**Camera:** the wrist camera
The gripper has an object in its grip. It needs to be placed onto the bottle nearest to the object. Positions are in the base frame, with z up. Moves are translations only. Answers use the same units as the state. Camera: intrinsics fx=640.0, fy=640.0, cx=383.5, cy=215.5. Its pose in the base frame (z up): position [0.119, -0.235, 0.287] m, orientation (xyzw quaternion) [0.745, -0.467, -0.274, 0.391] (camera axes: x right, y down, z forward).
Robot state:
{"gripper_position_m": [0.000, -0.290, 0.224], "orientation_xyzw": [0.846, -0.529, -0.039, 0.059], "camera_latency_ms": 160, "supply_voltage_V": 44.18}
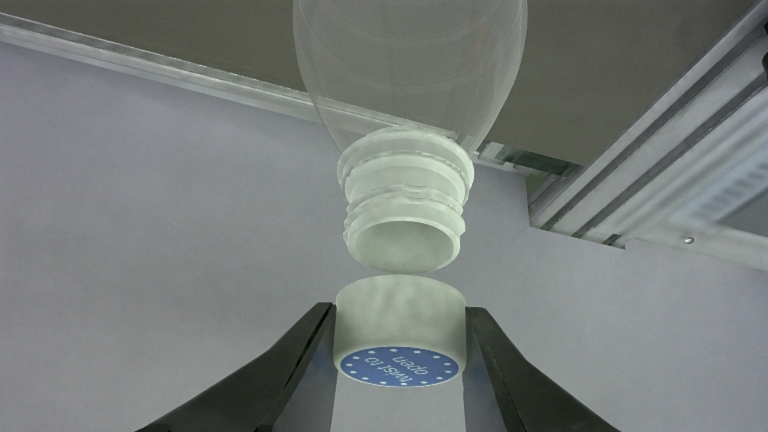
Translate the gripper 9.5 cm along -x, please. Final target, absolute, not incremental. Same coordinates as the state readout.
[-0.095, -0.290, 0.224]
